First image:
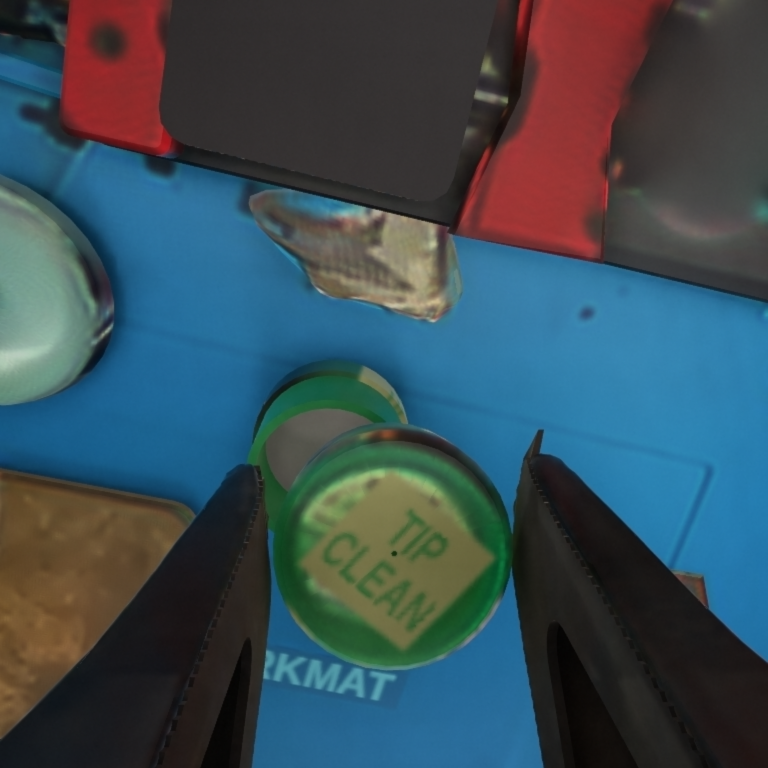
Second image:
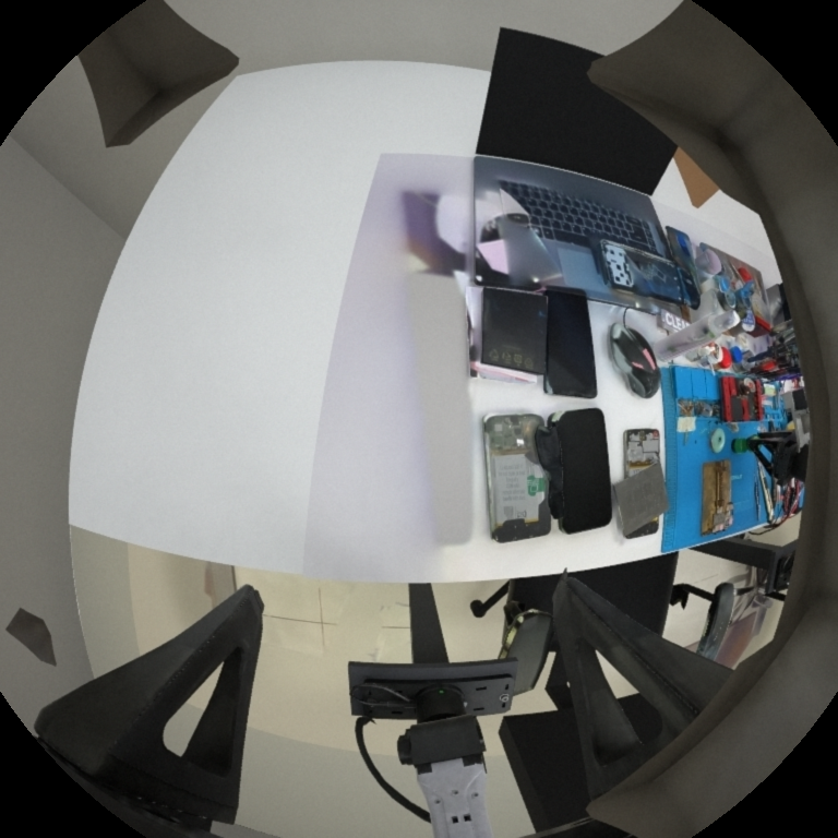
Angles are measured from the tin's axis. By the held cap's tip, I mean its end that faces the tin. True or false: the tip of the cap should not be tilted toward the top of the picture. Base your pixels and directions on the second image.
False

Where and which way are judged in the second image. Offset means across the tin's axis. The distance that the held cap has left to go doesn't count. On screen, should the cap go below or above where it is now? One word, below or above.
above

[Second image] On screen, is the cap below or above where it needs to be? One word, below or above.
below

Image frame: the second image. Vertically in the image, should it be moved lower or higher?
Higher

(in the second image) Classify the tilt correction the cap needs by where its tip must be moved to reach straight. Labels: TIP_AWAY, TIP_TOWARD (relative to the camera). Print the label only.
TIP_TOWARD

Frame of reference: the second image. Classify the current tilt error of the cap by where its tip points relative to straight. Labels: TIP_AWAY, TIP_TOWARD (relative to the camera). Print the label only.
TIP_AWAY

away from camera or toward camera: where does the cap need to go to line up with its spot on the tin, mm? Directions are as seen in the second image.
toward camera, 9 mm

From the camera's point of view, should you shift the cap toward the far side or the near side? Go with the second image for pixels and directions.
The near side

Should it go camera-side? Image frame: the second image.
Yes.
